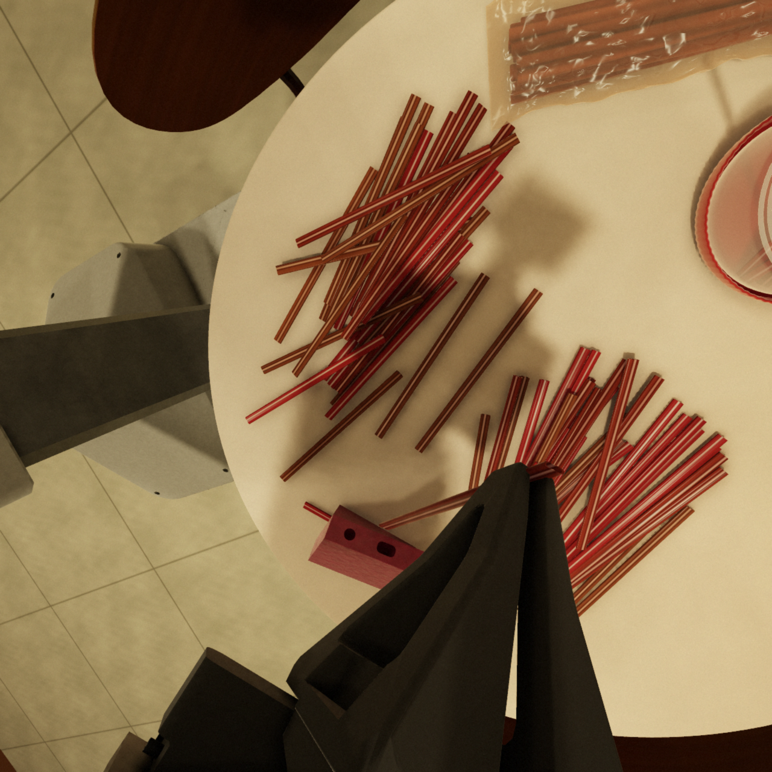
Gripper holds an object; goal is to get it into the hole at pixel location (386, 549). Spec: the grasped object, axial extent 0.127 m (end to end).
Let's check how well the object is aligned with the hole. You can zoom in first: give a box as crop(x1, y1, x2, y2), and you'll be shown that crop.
crop(330, 490, 430, 590)
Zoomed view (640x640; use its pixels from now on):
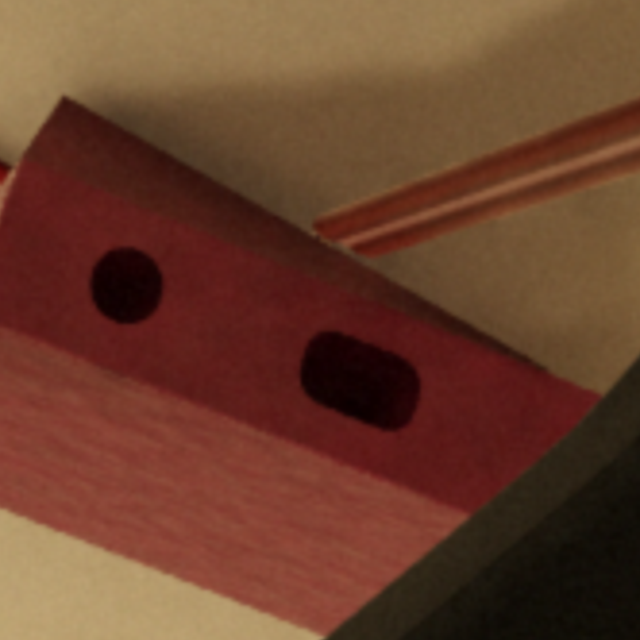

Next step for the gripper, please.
Swing the object's tail end 3° left and 8° up in the image, pivoting on its leading end. Shift the object 8.2 mm right and 5.4 mm down in the image. Then guide it straight in.
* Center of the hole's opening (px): (360, 380)
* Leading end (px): (346, 236)
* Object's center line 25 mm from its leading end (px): (465, 195)
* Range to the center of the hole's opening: 25.0 cm
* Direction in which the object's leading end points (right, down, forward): [-0.34, 0.40, 0.85]

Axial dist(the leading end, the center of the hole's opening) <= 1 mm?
No
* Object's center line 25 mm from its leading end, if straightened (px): (449, 142)
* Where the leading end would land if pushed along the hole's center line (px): (268, 308)
